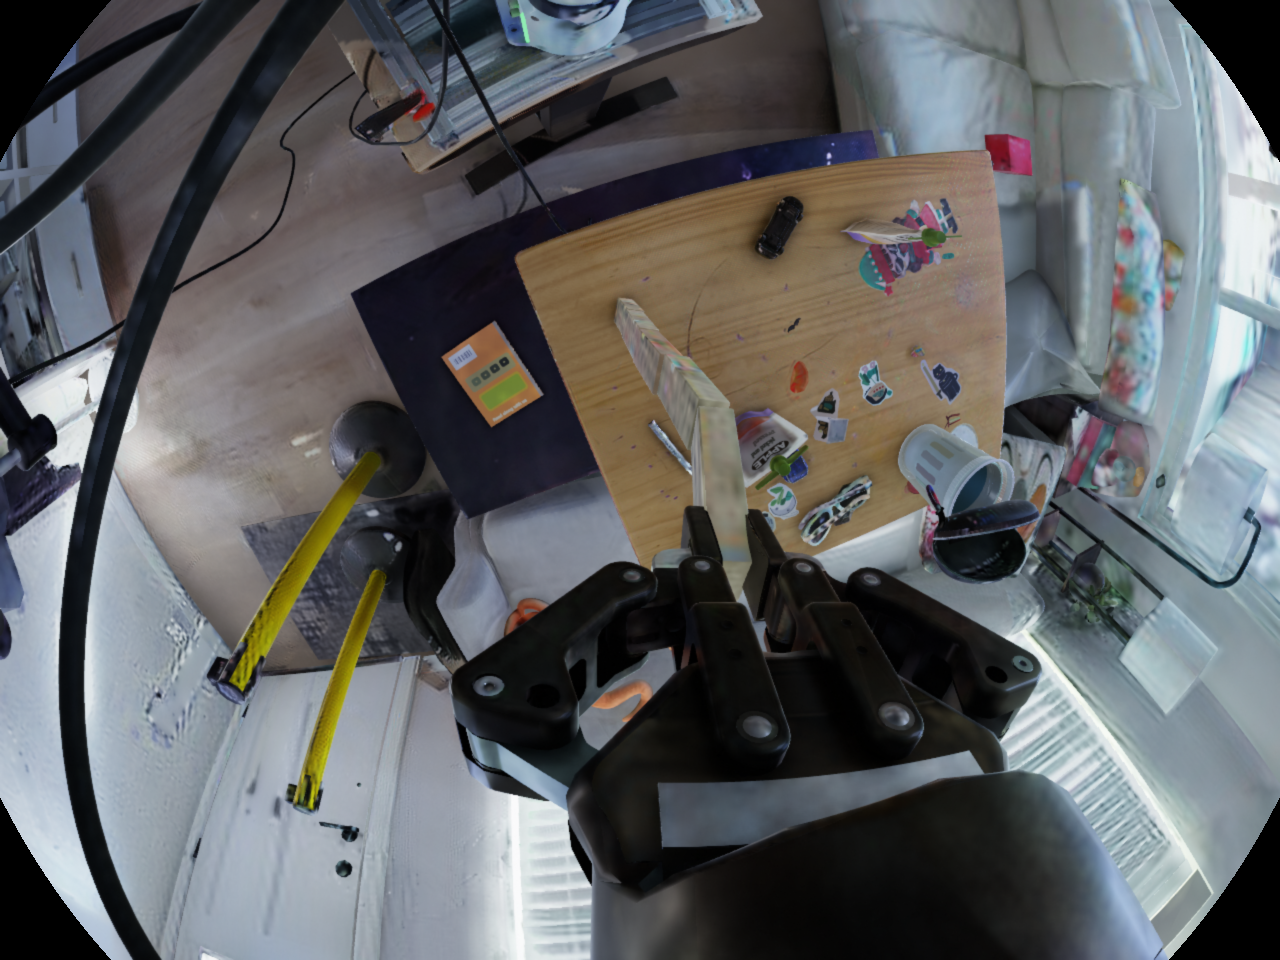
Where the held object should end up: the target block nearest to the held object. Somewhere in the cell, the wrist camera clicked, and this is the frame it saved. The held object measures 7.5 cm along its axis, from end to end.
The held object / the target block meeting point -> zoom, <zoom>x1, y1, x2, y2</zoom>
<zoom>650, 340, 890, 580</zoom>
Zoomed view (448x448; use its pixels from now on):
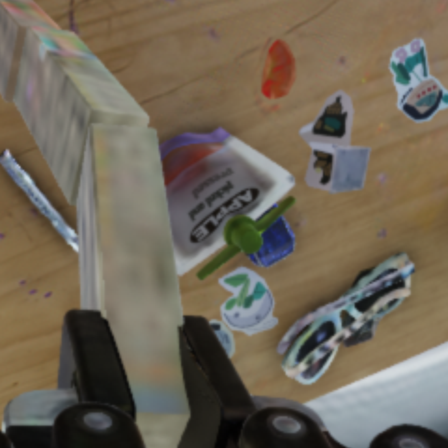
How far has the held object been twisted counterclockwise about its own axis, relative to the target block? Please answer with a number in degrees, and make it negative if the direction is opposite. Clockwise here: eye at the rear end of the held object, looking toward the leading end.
8
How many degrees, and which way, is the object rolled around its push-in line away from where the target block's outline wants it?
8° counterclockwise.
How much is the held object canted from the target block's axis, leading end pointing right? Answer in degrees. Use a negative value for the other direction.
11
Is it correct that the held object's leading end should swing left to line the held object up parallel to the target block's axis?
yes
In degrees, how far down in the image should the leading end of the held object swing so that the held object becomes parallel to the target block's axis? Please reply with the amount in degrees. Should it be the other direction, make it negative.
17
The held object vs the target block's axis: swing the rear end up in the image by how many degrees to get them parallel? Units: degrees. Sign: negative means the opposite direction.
17
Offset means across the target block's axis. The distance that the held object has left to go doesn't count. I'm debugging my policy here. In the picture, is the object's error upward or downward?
Upward
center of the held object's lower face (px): (114, 167)
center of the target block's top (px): (109, 161)
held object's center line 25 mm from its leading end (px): (122, 245)
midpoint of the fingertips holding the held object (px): (128, 360)
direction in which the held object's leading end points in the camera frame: [0.04, -0.73, 0.69]
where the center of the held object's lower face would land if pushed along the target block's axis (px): (106, 154)
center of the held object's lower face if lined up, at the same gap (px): (118, 174)
